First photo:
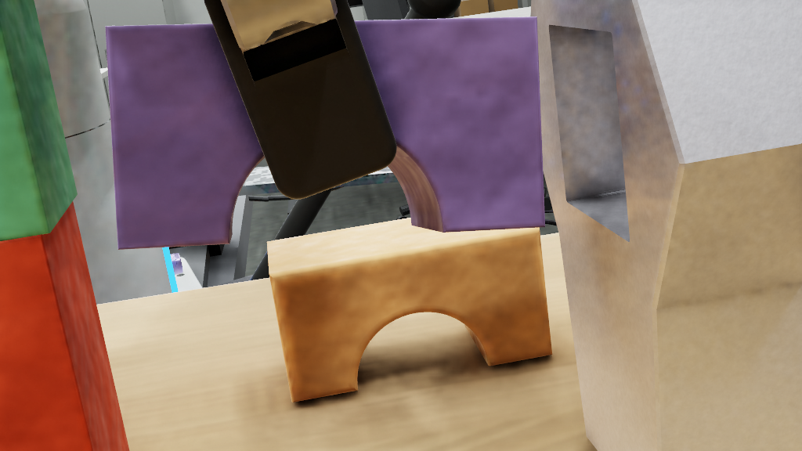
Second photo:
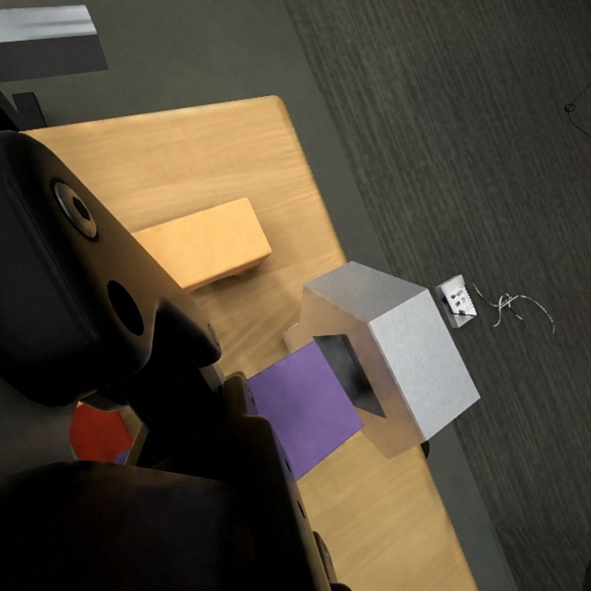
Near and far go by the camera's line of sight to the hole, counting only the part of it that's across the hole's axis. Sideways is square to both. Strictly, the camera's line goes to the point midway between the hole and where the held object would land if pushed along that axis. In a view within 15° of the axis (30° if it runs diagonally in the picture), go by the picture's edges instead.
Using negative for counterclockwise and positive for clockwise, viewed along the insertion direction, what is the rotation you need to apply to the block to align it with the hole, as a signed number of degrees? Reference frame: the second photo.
+11°
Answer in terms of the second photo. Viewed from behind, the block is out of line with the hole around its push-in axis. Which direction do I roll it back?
Clockwise
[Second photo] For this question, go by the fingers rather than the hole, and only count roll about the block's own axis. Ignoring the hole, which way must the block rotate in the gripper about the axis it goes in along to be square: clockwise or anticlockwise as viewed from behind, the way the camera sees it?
clockwise
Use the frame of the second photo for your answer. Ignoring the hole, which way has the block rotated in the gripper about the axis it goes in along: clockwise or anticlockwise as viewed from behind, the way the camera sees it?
anticlockwise
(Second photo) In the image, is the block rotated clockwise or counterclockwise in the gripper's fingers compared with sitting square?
counterclockwise
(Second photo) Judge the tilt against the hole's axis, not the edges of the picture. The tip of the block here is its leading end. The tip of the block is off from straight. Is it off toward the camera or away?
away
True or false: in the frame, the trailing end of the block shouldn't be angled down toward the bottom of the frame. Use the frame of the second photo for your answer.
True
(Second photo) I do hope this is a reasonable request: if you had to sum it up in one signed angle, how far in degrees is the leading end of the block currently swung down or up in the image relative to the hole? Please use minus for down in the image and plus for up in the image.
+2°
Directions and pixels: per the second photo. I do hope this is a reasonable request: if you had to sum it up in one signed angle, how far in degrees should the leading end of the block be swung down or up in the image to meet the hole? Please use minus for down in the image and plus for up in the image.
-2°
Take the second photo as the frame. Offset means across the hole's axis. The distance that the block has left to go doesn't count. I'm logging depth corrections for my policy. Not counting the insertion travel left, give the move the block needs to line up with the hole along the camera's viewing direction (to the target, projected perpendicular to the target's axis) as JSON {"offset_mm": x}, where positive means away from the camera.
{"offset_mm": 2.0}
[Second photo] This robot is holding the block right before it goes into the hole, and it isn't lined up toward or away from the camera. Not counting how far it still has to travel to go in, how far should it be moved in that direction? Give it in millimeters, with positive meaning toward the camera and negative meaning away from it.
-2.0 mm
